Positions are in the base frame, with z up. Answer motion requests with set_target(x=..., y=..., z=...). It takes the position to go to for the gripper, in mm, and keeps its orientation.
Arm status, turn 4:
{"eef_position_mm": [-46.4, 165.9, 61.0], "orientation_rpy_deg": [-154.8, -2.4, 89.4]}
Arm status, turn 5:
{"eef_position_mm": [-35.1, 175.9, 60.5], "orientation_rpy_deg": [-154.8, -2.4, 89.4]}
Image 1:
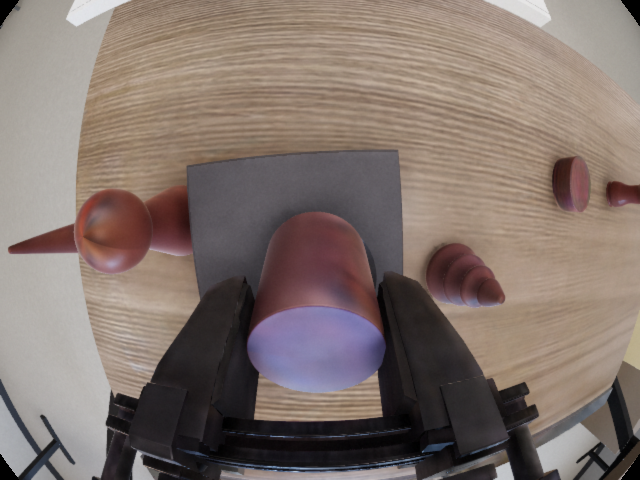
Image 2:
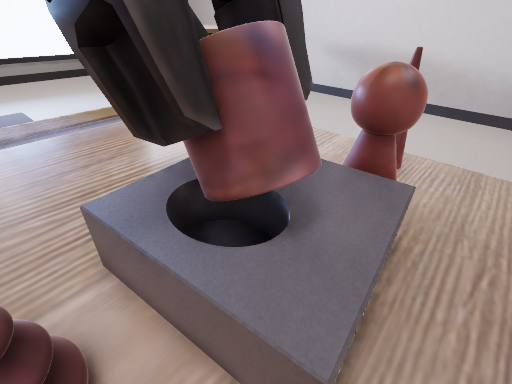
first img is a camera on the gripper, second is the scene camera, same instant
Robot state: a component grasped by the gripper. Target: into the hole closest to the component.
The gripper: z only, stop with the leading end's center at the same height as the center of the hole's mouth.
set_target(x=-35.1, y=175.9, z=48.7)
